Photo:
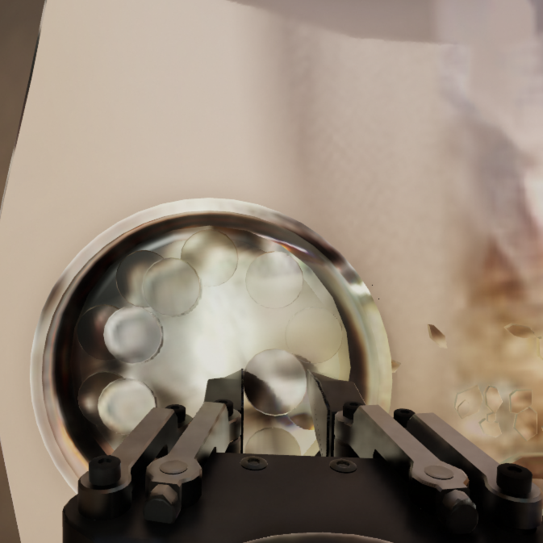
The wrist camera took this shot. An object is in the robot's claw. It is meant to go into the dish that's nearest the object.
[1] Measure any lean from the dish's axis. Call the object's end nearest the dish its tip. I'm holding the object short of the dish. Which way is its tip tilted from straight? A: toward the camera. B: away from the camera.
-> B

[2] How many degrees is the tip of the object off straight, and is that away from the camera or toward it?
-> 20°, away from the camera

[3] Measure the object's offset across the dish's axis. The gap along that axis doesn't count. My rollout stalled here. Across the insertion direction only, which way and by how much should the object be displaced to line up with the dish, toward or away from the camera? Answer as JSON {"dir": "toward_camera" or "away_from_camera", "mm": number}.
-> {"dir": "away_from_camera", "mm": 5}

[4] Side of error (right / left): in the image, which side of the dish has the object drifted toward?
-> Right

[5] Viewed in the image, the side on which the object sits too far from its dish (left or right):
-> Right
